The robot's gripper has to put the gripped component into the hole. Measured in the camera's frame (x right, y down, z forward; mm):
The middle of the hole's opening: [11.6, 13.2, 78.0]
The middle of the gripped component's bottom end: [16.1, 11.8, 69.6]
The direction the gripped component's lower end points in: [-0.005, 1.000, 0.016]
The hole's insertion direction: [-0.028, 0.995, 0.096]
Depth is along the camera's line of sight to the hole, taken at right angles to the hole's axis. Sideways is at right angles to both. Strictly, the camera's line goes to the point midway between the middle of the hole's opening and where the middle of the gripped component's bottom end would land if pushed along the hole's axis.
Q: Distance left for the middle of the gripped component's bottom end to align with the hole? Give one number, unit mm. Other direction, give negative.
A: 6
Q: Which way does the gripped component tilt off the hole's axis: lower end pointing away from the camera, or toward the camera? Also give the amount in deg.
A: Toward, 4°
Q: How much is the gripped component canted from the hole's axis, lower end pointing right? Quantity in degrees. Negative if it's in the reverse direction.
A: 2
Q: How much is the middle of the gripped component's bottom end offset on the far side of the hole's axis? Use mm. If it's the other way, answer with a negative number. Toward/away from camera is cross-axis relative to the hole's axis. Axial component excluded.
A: -7
